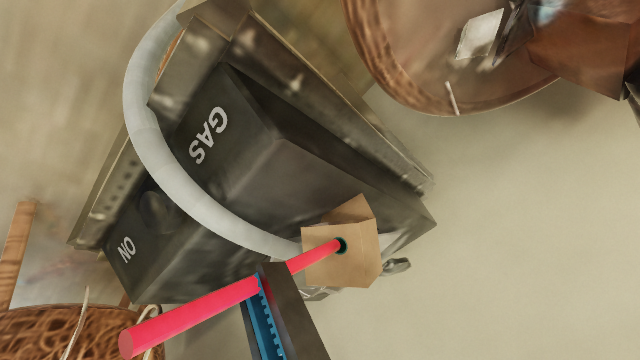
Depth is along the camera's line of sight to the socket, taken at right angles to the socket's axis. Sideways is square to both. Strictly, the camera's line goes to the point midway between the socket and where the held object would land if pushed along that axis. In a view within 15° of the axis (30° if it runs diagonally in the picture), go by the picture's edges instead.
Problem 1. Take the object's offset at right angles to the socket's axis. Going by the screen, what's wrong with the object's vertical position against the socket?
It's high
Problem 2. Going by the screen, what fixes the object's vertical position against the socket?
Bring it lower
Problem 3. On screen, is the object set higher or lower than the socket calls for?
higher
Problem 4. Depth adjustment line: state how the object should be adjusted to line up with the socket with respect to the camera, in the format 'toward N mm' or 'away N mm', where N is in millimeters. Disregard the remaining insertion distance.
toward 2 mm
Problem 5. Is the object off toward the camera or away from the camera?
away from the camera
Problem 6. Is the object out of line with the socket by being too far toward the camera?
No
